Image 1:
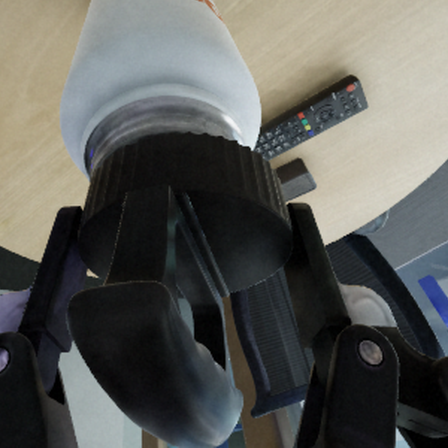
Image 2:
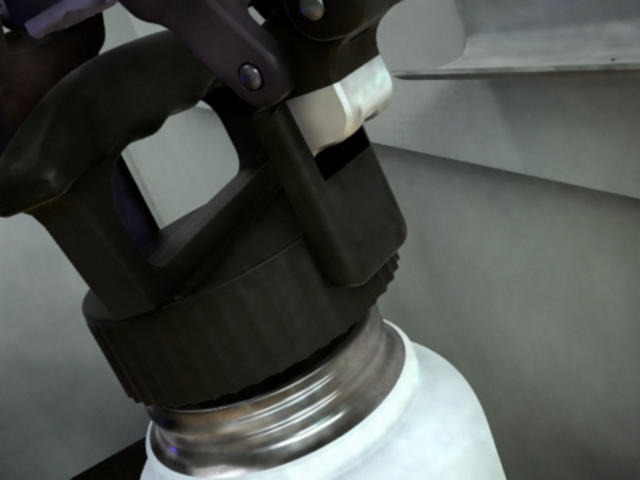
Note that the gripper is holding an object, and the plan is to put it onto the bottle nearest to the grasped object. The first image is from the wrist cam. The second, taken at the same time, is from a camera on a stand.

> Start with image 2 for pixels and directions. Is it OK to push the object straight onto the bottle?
No. Tilt the object's back end 5 degrees to the right and 3 degrees toward the viewer, pivoting on its leading end. Shift the object 0.34 cm to the left and 0.41 cm away from the viewer. Then push it straight on.
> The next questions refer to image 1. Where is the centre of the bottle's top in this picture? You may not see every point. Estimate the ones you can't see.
(169, 191)
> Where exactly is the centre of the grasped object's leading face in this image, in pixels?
(185, 203)
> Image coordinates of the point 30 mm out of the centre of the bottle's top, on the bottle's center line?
(176, 265)
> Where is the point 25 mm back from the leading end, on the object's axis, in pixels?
(186, 268)
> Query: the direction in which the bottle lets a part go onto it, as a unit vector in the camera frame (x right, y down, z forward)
[-0.12, -0.69, 0.71]
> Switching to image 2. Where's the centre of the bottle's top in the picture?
(254, 334)
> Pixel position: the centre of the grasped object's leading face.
(261, 313)
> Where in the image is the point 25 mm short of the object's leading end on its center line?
(211, 219)
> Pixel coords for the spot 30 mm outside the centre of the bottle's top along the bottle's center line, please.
(205, 222)
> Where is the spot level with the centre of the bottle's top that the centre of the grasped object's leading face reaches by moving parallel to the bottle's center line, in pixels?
(270, 335)
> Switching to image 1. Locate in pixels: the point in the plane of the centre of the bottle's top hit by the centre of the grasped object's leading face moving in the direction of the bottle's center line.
(183, 190)
